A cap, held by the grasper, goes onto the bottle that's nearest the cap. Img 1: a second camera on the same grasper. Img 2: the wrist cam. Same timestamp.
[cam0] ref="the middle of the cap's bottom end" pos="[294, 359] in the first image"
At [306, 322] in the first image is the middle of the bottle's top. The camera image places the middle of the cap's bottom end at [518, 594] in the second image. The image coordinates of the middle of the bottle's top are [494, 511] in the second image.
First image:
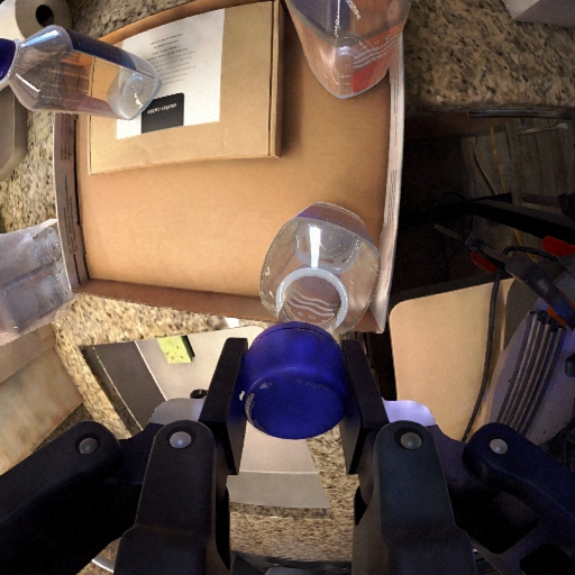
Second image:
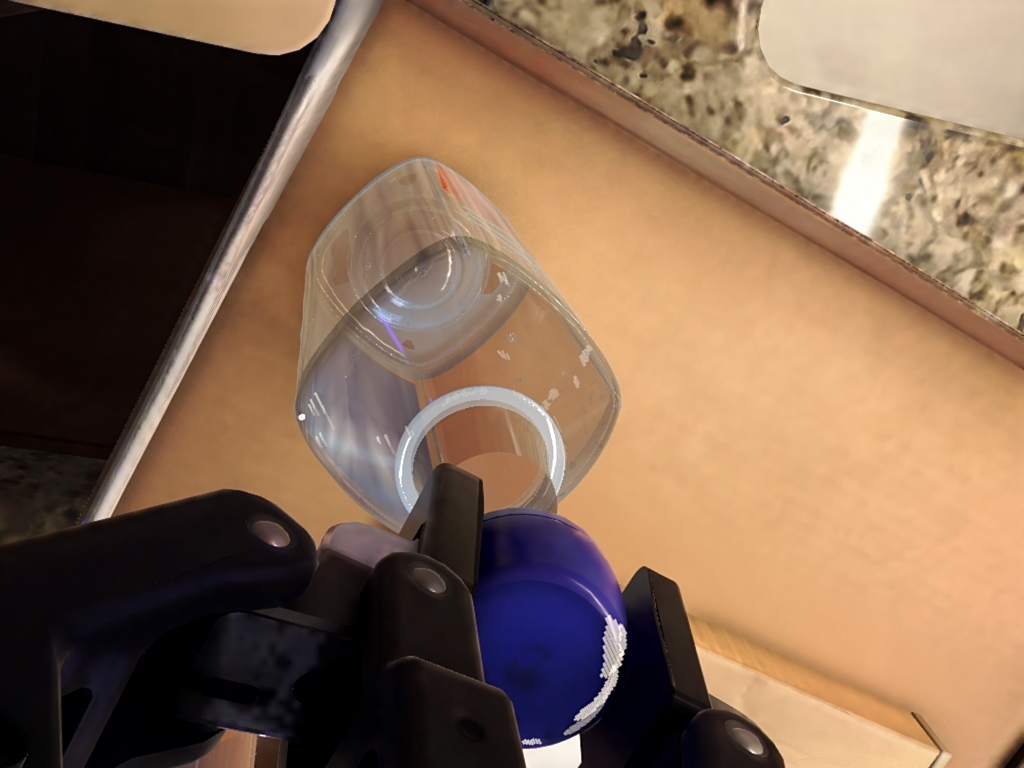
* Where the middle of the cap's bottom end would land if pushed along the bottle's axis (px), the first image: [305, 320]
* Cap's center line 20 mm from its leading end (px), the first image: [293, 407]
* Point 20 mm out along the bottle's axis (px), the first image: [298, 349]
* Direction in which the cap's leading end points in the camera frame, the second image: [-0.04, -0.24, 0.97]
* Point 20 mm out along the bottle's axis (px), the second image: [511, 569]
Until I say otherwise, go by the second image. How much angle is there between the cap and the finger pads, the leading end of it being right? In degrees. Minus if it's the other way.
-1
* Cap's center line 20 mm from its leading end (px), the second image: [525, 657]
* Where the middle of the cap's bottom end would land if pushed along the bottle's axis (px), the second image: [494, 514]
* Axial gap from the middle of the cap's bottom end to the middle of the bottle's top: 26.6 mm
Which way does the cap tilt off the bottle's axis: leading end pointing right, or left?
Right
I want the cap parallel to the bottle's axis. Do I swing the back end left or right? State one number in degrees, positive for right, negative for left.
4
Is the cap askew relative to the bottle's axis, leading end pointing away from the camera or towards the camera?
Away
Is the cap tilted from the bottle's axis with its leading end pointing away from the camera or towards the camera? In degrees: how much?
Away, 8 degrees
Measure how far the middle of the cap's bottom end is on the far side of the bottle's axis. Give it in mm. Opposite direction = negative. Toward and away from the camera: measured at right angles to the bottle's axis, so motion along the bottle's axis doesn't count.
0.5
